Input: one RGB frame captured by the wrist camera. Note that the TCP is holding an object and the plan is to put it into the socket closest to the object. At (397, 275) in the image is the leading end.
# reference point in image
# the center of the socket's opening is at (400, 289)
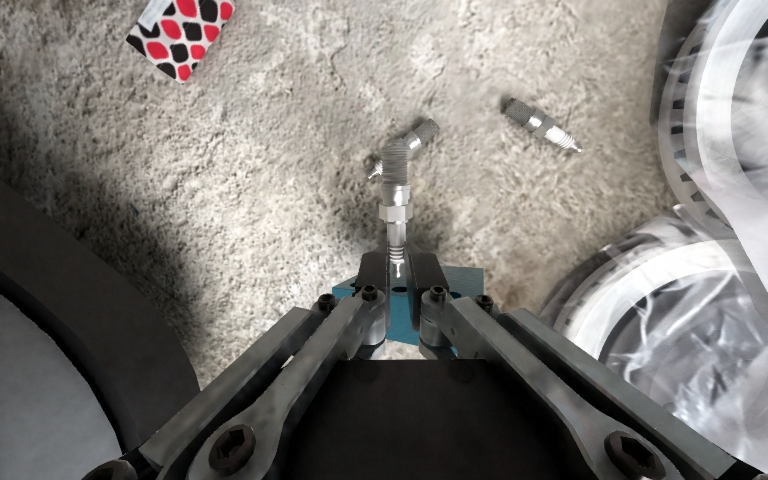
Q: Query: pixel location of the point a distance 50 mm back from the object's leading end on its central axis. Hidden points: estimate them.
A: (395, 192)

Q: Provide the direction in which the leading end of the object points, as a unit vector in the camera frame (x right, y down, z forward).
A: [0.04, 0.94, 0.33]

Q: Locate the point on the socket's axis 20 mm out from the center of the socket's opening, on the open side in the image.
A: (399, 257)

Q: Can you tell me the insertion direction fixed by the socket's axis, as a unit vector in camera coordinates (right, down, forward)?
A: [0.03, 0.99, 0.11]

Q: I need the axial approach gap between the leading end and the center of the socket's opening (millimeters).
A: 9 mm

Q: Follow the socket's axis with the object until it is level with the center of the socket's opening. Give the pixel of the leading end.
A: (397, 289)

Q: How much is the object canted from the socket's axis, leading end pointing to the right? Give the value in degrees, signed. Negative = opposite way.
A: 0

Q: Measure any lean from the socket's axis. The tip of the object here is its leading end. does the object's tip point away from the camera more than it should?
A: yes

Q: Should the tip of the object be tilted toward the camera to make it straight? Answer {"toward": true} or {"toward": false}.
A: {"toward": true}
